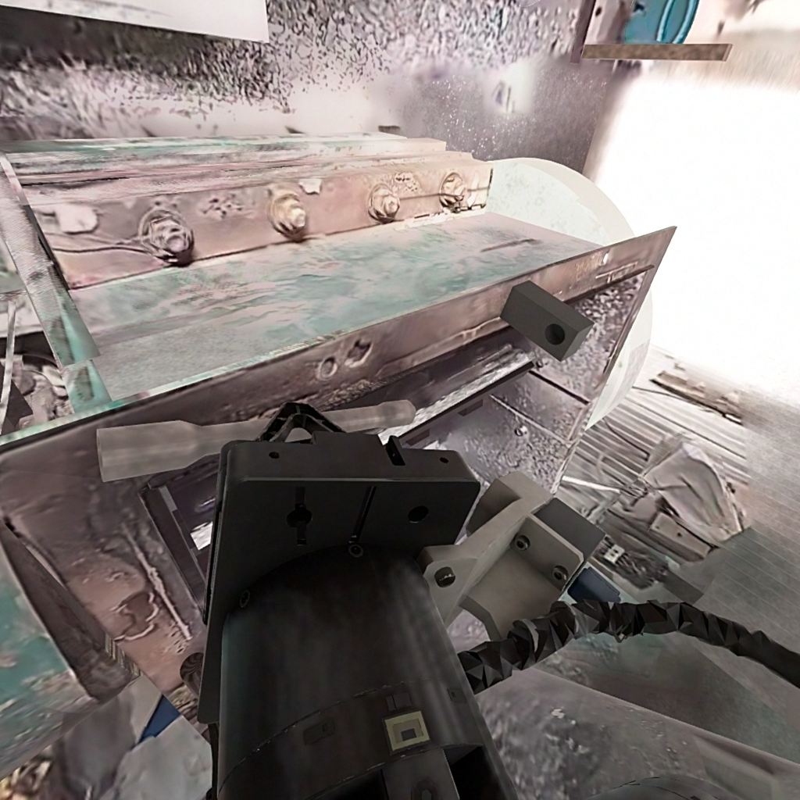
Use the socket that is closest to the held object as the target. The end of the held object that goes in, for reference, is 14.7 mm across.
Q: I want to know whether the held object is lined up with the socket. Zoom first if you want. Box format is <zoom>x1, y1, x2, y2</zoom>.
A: <zoom>270, 200, 630, 560</zoom>
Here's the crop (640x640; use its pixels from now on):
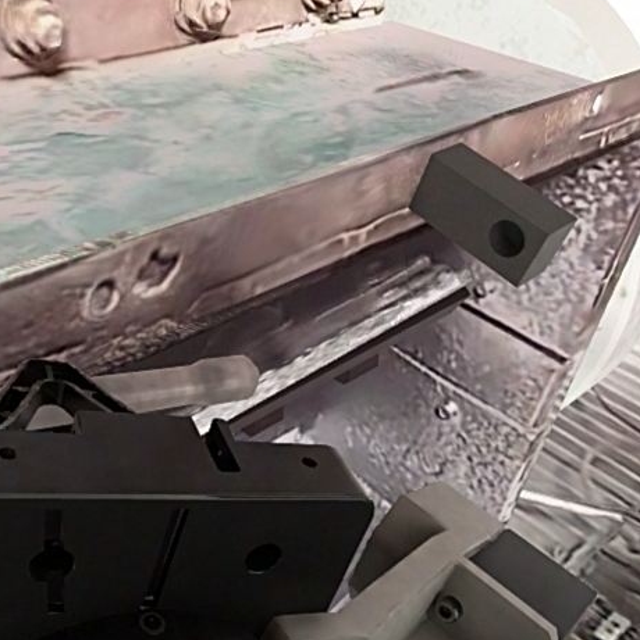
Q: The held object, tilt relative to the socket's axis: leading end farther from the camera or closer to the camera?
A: farther
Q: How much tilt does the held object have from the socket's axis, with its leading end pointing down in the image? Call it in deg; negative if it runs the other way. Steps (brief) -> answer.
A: Leading end at x=249, y=376
30 mm back along its center line: x=176, y=386
If it were straight, that would be at x=177, y=415
The difference has a component of 25.3 px up in the image
At about 3.26 px/mm, that's 25.3 / 3.26 = 7.8 mm
Its back end leans asin(7.8 / 30) = 15° that way, so its leading end points down in the image
Answer: +15
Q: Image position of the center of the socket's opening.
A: x=506, y=238
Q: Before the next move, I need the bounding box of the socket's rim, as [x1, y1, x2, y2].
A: [488, 219, 525, 257]
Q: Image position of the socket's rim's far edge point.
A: x=491, y=247
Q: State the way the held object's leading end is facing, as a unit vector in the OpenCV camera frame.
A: [0.76, -0.08, 0.65]
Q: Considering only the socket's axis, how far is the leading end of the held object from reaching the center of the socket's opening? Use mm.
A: 155.9 mm
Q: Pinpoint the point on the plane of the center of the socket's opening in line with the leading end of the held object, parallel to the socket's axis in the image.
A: x=506, y=238
